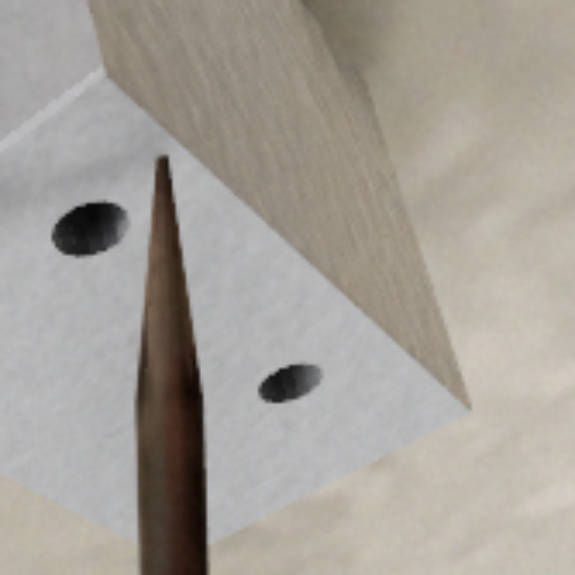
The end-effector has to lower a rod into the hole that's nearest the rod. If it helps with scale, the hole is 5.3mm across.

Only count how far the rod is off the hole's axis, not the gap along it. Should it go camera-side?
No.

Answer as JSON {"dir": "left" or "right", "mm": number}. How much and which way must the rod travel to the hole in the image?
{"dir": "left", "mm": 5.6}

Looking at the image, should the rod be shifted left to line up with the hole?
Yes

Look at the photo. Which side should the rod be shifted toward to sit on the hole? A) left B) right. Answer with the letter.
A

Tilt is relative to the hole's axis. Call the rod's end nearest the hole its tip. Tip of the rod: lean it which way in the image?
Left

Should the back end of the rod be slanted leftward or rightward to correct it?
It should be slanted rightward.

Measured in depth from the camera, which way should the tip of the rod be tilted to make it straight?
Away from the camera

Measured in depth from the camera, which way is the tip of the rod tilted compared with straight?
Toward the camera

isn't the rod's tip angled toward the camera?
yes
